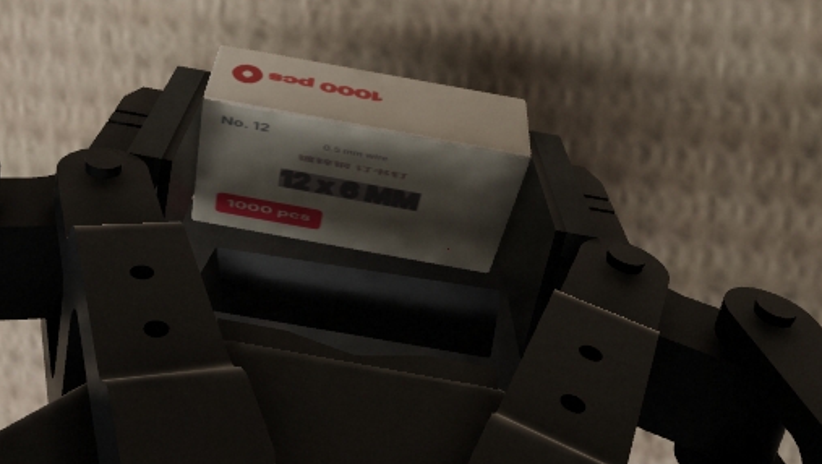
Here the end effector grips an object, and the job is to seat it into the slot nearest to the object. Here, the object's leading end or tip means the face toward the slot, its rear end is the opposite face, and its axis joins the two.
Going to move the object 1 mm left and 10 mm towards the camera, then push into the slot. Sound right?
No. Tilt the object's rear end 11° left and 10° away from the camera, pivoting on its leading end. Twist it 10° clockwise, as seen from its rear end. Then make that move, and slide it straight in.
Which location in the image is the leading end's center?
[343, 216]
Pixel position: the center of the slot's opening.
[341, 298]
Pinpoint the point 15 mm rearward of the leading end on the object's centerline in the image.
[356, 160]
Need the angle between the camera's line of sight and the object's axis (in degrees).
42
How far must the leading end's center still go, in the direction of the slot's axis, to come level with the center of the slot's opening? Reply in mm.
10 mm
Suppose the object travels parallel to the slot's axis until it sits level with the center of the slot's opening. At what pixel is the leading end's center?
[346, 260]
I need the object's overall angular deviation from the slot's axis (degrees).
15
